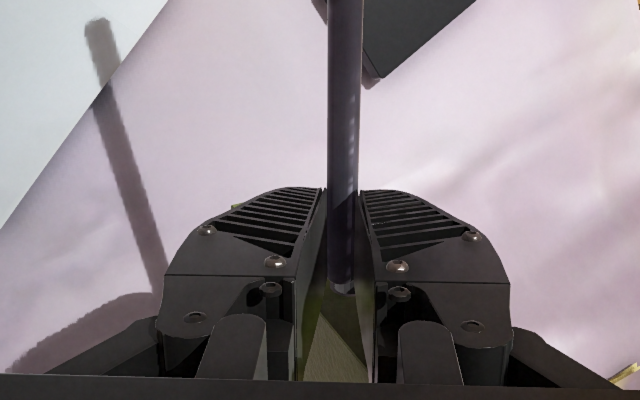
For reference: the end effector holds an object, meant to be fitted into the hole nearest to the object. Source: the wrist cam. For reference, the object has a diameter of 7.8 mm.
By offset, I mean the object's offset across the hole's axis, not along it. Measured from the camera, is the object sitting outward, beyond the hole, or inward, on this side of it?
Inward
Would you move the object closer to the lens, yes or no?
No
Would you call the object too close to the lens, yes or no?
Yes
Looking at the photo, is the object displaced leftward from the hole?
Yes
